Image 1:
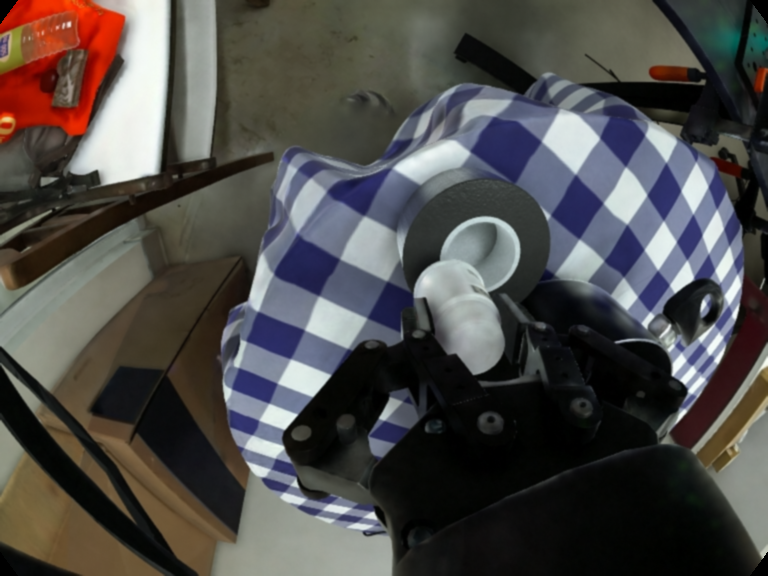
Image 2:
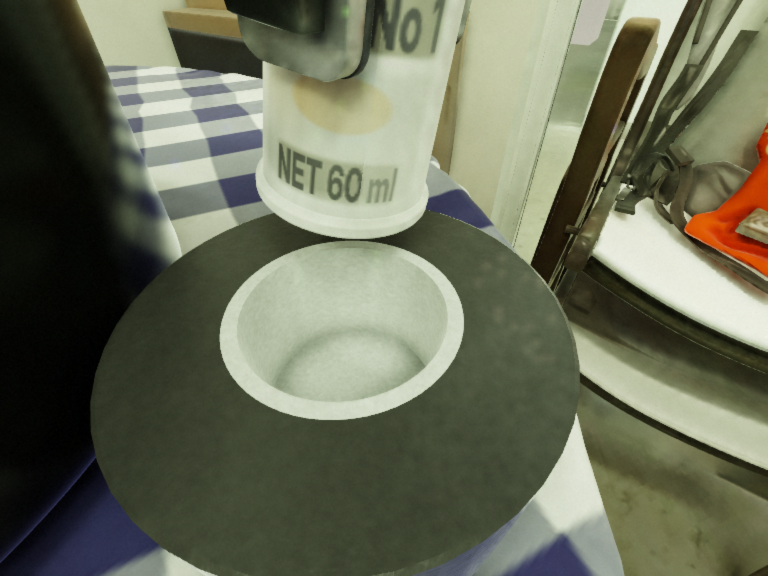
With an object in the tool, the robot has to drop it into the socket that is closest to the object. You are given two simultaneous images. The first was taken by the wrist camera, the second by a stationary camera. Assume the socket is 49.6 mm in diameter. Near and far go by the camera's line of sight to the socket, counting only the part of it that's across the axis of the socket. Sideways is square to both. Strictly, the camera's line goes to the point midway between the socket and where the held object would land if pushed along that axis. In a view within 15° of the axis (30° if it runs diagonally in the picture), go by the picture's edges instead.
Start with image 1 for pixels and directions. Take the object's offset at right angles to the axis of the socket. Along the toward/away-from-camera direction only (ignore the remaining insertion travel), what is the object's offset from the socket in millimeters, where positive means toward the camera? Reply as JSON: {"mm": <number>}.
{"mm": -2}

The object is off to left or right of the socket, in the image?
Left

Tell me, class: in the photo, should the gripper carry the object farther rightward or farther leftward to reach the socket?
It should carry it farther rightward.

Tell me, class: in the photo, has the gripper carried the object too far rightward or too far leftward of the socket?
It has carried it too far leftward.

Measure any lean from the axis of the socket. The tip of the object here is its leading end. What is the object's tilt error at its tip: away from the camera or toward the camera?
The tip is off by 10° away from the camera.
